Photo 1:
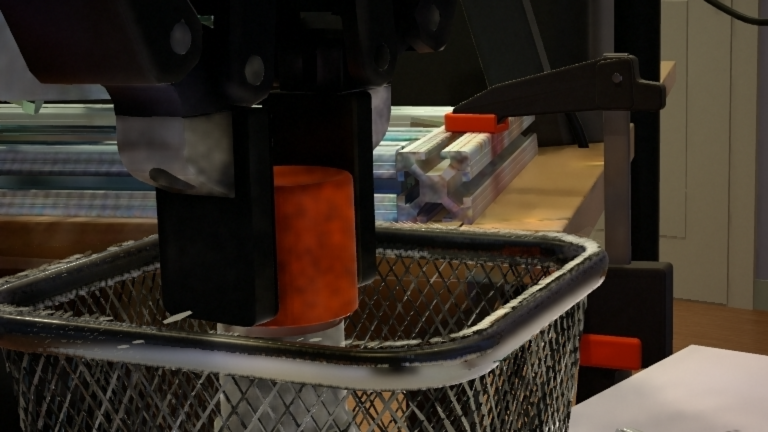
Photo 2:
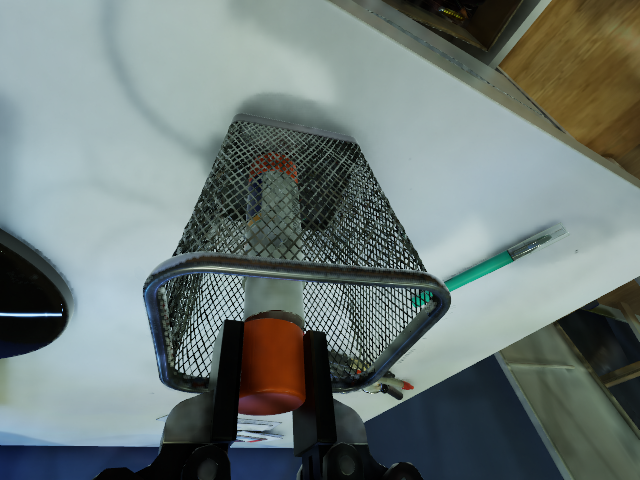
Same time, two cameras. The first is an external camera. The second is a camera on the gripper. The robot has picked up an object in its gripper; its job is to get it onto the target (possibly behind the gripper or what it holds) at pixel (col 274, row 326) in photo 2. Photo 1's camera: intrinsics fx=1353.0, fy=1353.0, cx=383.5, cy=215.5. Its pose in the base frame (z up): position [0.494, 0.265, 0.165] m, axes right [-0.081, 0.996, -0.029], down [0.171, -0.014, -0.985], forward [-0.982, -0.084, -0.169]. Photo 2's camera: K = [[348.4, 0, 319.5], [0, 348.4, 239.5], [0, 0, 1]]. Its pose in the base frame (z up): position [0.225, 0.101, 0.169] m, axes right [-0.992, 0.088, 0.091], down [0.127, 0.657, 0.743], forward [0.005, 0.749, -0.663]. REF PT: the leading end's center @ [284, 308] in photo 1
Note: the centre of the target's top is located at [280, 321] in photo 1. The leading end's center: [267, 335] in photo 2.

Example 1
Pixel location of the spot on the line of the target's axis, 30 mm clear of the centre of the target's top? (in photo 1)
[273, 163]
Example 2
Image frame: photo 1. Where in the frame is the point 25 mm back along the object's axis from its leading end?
[279, 176]
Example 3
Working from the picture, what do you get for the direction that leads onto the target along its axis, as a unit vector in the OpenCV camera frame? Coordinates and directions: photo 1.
[0.03, 0.99, 0.17]
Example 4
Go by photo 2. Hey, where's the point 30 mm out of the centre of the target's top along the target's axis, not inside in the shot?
[274, 407]
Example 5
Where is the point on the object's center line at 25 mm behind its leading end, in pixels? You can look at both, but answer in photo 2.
[266, 404]
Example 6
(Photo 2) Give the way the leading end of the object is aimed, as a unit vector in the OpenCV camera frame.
[-0.08, -0.74, 0.66]
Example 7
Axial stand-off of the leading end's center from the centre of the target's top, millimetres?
3.1 mm
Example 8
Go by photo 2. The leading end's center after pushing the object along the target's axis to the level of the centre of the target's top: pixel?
[267, 328]
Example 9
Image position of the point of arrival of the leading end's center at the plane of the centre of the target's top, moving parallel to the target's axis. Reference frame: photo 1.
[285, 324]
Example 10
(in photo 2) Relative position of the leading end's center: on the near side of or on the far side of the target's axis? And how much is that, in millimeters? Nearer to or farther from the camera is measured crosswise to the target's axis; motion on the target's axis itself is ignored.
far side, 1.9 mm
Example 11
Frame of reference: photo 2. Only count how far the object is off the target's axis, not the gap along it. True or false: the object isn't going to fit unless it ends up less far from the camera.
True
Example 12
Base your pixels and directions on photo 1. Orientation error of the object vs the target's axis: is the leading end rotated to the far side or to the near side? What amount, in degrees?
far side, 0.6°
